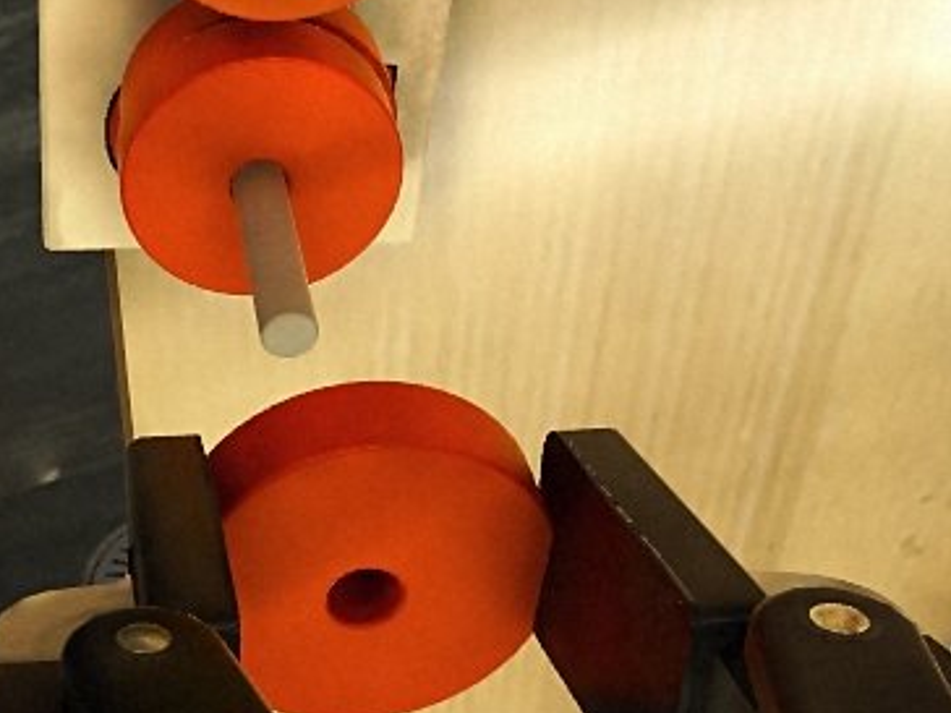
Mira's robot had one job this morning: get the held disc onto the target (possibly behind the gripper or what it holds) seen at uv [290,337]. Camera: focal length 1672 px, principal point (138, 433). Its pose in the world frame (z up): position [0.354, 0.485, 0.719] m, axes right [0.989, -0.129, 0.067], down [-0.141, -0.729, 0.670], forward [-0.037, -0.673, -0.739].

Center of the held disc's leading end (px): (353, 524)
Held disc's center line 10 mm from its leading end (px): (371, 592)
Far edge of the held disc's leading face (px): (380, 647)
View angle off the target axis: 40°
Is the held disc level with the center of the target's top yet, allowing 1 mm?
No
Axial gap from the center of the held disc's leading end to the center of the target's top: 31.0 mm
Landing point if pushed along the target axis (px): (309, 333)
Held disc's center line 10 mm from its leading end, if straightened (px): (369, 597)
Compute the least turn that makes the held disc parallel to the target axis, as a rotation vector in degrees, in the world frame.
[4, -1, 0]
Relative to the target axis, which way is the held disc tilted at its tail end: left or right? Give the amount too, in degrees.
1° right
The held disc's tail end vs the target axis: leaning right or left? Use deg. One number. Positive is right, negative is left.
1
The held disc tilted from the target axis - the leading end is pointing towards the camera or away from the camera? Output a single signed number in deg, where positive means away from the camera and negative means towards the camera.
4
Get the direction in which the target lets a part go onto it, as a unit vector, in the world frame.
[0.00, 0.00, -1.00]
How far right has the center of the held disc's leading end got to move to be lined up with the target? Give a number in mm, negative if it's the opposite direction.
-2.3
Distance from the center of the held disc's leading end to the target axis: 2.3 mm
